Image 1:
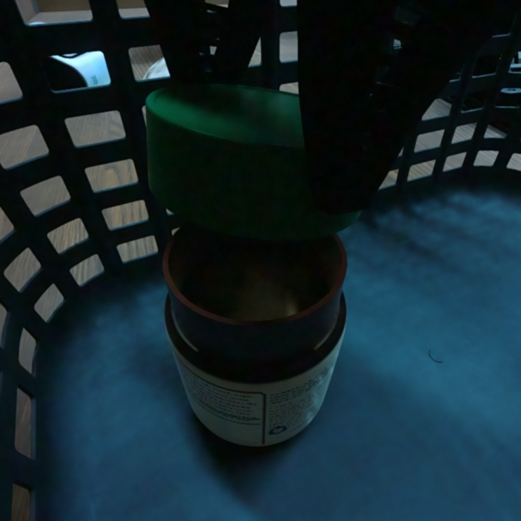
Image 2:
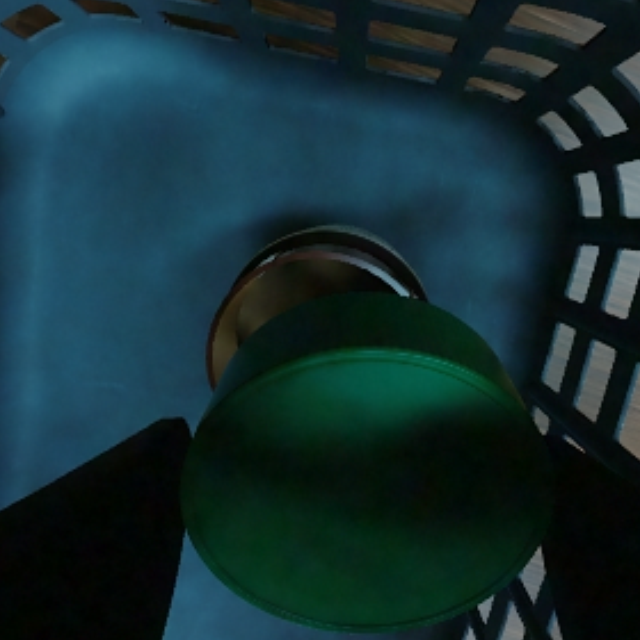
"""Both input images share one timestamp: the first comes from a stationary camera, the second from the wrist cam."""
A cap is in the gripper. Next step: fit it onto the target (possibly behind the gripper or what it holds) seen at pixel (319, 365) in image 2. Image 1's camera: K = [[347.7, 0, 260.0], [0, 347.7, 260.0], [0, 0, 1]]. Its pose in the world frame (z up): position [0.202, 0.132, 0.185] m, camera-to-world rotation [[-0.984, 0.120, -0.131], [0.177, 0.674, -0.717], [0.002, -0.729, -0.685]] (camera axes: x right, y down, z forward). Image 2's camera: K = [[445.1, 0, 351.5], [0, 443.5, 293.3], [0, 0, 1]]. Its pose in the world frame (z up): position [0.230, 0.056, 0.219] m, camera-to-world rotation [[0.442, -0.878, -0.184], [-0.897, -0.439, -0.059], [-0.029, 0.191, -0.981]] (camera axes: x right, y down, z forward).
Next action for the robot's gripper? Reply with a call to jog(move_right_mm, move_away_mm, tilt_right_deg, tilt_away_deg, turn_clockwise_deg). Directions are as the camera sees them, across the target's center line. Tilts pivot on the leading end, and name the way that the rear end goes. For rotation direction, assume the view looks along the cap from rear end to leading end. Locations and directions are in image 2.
jog(-12.8, -8.1, -3, -10, 0)
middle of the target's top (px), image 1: (255, 251)
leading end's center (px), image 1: (257, 183)
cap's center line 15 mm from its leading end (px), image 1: (263, 137)
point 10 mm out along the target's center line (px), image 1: (254, 227)
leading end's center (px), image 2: (363, 430)
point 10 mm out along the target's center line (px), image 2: (314, 379)
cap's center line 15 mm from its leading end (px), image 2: (365, 480)
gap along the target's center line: 16 mm
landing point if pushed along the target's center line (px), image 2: (363, 400)
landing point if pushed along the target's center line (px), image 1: (257, 223)
